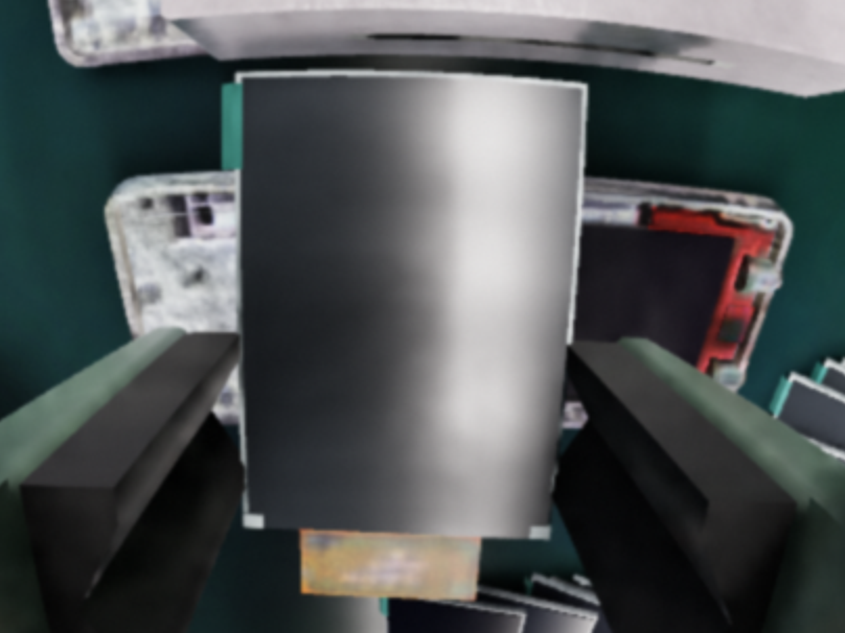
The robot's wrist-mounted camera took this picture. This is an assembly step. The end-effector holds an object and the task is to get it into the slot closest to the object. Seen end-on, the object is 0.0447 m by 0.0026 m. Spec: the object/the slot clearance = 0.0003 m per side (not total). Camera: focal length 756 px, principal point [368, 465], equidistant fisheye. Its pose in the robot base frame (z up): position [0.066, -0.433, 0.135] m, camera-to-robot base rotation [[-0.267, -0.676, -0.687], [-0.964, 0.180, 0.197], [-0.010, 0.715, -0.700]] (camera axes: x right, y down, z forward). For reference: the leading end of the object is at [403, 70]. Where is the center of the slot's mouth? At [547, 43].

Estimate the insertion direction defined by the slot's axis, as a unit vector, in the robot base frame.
[0.87, -0.24, -0.43]

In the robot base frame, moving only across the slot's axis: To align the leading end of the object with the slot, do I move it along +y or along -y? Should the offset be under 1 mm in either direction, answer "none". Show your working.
Move right ≈ 17.5 mm, along [-0.21, -0.97, 0.12]
Move farther from the camera ≈ 3.6 mm, along [-0.45, -0.01, -0.90]
y: 17.5 × -0.97 + 3.6 × -0.01 = -17.0 mm
=> -y

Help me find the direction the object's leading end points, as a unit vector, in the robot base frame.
[0.88, -0.25, -0.41]

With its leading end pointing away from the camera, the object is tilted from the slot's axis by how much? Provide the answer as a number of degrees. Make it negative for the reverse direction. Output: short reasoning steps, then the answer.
Leading end at [403, 70]
50 mm back along its center line: [396, 458]
If it were straight, that would be at [400, 461]
The difference has a component of 2.7 px farther from the camera
At about 2.64 px/mm, that's 2.7 / 2.64 = 1.0 mm
Its tail end leans asin(1.0 / 50) = 1° that way, so its leading end points closer to the camera
=> -1

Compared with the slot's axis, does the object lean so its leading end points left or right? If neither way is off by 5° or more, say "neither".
neither

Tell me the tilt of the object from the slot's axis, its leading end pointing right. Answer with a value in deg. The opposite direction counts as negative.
1

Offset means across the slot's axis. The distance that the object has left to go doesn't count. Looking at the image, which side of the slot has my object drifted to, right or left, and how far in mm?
Left, 17.5 mm

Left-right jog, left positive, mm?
-17.5 mm

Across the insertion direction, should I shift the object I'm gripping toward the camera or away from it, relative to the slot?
I should shift it away from the camera.

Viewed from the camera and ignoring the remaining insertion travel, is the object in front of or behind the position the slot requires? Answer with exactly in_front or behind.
in_front

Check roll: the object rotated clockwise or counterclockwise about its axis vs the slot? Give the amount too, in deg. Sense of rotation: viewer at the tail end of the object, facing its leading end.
Counterclockwise, 2°
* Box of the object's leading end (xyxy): [222, 68, 586, 80]
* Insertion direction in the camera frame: [0.00, -0.94, -0.34]
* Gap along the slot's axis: 4.6 mm
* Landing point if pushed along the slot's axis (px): [403, 34]
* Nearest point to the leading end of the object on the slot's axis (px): [547, 78]
